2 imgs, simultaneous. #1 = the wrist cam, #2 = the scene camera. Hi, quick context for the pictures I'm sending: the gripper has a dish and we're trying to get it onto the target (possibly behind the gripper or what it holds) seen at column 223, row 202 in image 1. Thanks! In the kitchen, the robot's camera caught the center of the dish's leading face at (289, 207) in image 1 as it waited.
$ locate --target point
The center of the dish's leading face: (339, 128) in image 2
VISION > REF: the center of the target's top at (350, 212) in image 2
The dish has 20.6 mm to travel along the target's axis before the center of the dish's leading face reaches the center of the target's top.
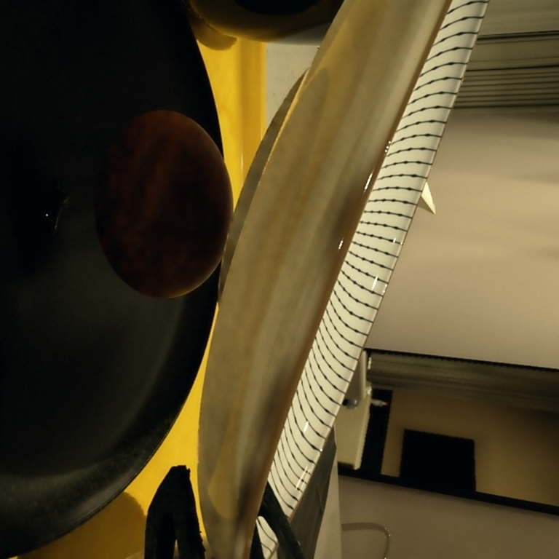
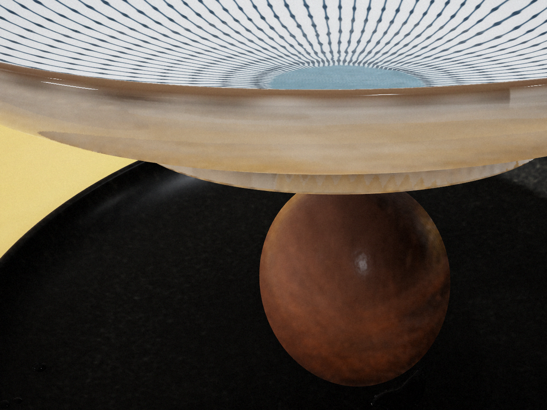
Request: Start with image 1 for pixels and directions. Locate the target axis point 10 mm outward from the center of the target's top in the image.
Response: (254, 202)
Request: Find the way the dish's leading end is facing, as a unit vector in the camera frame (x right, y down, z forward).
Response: [-0.91, -0.35, 0.24]
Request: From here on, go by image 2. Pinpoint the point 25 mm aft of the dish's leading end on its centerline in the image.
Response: (341, 9)
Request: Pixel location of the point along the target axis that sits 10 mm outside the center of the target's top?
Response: (348, 174)
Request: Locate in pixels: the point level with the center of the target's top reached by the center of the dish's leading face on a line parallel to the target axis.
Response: (343, 209)
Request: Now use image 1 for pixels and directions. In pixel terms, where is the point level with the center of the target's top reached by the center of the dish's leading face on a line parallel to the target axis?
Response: (225, 205)
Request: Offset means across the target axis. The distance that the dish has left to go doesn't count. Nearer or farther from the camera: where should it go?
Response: nearer
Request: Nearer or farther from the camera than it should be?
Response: farther
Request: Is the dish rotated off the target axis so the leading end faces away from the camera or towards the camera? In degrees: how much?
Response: 0 degrees
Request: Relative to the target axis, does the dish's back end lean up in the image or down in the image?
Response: Down
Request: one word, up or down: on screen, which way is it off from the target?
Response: down
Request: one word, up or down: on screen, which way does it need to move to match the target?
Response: up
